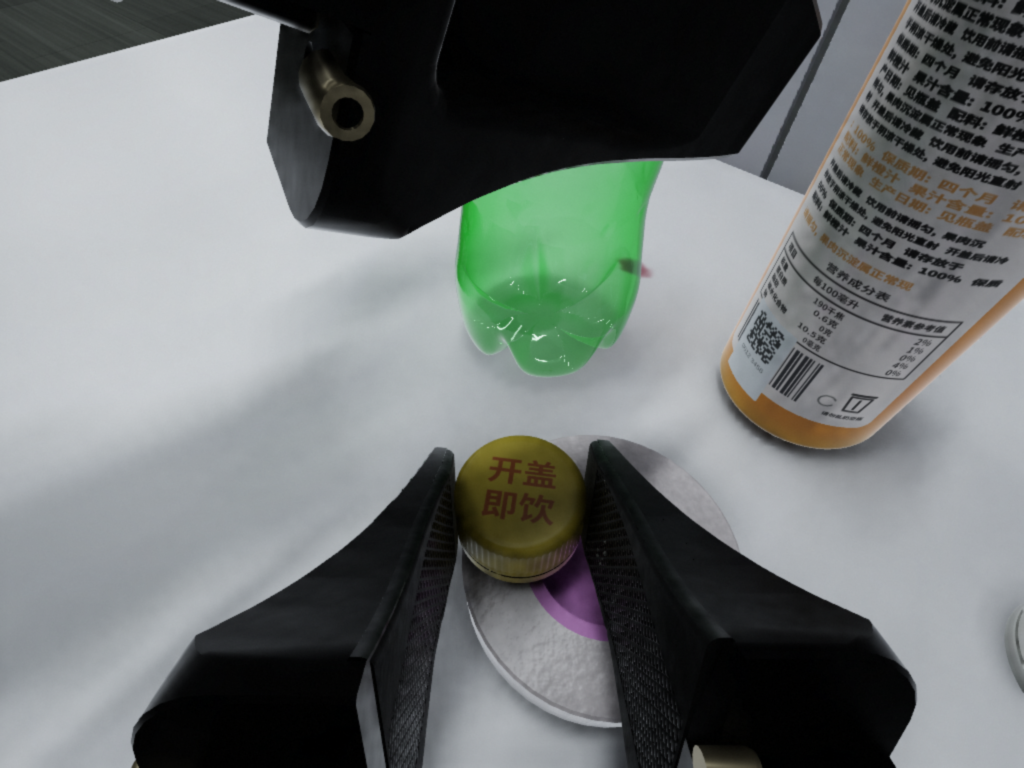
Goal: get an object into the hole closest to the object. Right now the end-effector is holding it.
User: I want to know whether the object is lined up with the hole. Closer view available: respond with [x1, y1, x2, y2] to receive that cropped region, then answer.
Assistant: [290, 320, 730, 760]
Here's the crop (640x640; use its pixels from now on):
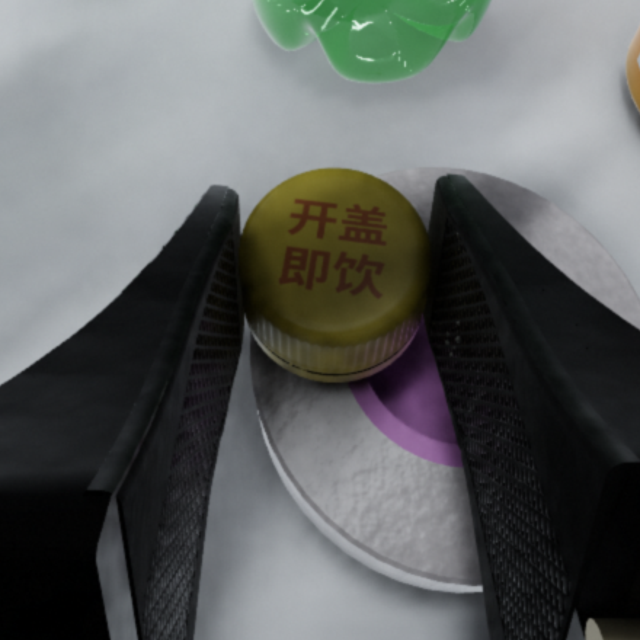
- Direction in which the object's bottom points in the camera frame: [-0.01, 0.62, 0.78]
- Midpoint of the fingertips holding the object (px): (333, 227)
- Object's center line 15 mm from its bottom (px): (335, 250)
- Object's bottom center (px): (333, 290)
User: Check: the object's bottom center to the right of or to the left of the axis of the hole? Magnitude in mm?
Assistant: Left, 21.6 mm
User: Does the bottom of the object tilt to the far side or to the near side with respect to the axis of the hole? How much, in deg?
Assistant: Near side, 1°
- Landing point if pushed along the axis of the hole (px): (332, 299)
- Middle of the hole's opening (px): (454, 339)
